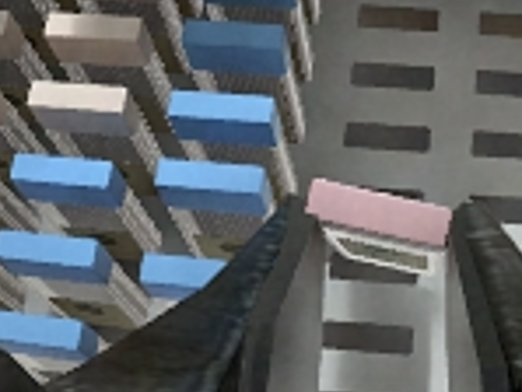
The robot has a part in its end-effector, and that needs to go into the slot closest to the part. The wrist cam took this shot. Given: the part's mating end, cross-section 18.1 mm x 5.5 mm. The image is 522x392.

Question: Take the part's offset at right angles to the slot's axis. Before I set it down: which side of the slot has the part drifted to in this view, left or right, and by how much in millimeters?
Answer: Right, 4.1 millimeters

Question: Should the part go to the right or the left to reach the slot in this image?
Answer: The left

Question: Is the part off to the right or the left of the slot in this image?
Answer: The right

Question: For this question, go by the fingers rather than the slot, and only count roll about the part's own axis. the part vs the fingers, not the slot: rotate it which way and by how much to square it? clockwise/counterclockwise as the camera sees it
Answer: counterclockwise, 12°

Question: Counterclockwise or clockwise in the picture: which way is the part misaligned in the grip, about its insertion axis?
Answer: clockwise

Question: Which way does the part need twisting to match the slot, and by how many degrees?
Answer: Counterclockwise, 8°

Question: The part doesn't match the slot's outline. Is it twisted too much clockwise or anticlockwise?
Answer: clockwise

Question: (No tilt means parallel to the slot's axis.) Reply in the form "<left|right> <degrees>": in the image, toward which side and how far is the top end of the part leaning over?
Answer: left 2

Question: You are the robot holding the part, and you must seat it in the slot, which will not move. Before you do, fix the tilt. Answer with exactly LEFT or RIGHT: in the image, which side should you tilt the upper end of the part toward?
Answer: RIGHT

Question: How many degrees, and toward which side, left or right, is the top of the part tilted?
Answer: 2 degrees, left

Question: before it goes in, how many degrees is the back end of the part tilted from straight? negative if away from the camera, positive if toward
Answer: +13°

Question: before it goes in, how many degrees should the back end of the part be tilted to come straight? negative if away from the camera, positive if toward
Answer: -13°

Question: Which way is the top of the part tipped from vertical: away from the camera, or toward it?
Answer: toward
